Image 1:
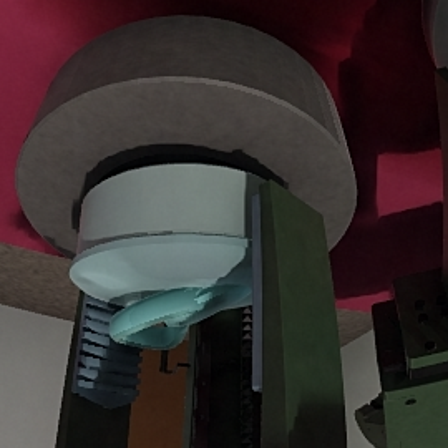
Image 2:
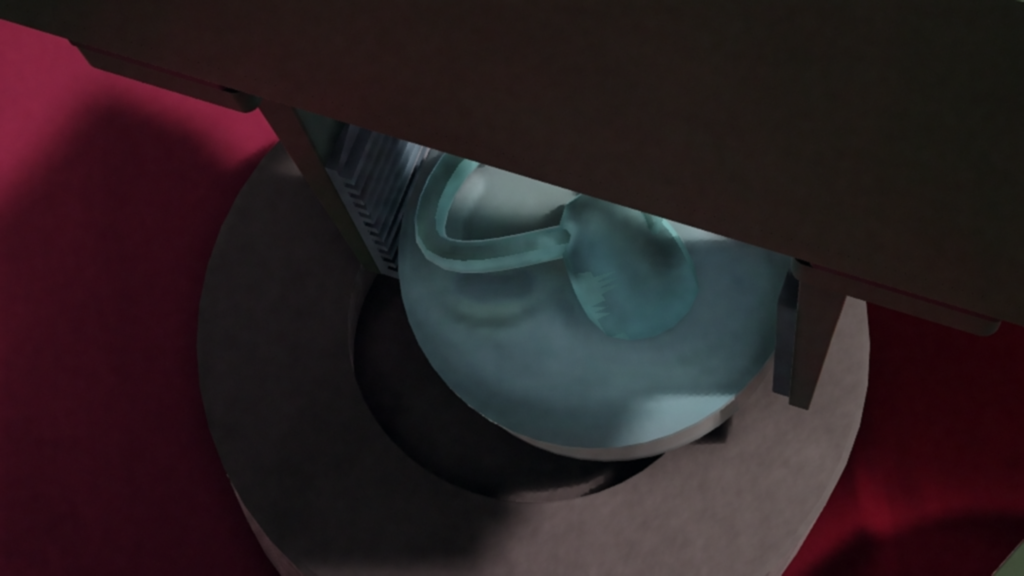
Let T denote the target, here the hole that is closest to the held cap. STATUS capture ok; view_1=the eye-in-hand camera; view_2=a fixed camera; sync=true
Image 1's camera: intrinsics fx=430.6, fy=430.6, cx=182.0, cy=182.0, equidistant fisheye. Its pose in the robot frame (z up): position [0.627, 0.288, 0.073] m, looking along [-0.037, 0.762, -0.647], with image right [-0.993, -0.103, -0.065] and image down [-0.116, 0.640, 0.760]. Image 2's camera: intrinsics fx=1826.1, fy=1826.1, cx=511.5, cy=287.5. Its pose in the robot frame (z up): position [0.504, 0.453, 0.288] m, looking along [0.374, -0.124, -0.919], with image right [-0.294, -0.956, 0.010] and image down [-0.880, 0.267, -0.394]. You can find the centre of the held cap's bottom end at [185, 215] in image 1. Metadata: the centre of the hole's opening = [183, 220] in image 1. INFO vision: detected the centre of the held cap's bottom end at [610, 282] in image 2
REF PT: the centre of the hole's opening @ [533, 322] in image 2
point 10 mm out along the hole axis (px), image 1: [181, 244]
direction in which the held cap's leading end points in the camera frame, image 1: [0.00, -0.87, 0.48]
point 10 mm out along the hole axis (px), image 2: [534, 301]
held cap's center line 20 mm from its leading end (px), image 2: [599, 250]
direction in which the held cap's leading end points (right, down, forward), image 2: [0.15, 0.26, 0.95]
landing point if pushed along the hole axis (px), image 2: [608, 299]
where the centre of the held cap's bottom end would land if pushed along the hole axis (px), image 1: [186, 195]
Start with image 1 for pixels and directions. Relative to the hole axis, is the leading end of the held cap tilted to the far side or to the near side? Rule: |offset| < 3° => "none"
near side
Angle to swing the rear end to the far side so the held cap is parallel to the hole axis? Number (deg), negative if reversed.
-11
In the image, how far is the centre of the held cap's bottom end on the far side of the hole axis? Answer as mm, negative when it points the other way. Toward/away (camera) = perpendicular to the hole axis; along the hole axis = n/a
-14.1
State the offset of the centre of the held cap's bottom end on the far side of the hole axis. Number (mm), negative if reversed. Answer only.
-14.1
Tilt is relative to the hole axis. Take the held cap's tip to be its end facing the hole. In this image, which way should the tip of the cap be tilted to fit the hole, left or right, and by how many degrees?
Right, 4 degrees
